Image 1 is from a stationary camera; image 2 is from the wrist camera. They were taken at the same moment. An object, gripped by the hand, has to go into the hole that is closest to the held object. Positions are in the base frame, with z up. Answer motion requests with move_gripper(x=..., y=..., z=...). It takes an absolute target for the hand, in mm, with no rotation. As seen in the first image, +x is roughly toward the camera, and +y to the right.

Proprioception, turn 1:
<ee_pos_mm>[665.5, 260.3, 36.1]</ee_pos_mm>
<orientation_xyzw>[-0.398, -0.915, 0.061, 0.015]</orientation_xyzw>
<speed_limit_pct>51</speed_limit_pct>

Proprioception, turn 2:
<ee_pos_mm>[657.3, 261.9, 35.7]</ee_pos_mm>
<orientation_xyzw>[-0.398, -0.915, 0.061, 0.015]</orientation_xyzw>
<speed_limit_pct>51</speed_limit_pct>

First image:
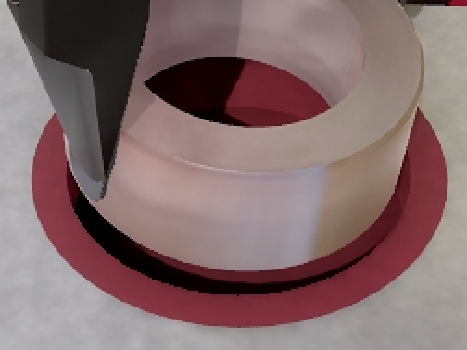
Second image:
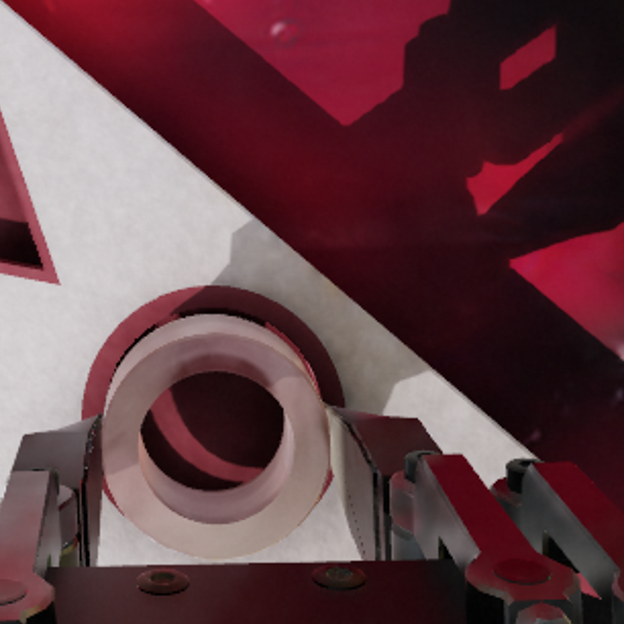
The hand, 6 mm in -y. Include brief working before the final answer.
Now at [657.3, 261.9, 35.7]
Move by [0.0, -6.0, 0.0]
x: 657.3 + 0.0 = 657.3
y: 261.9 - 6.0 = 255.9
z: 35.7 + 0.0 = 35.7
Answer: move_gripper(x=657.3, y=255.9, z=35.7)
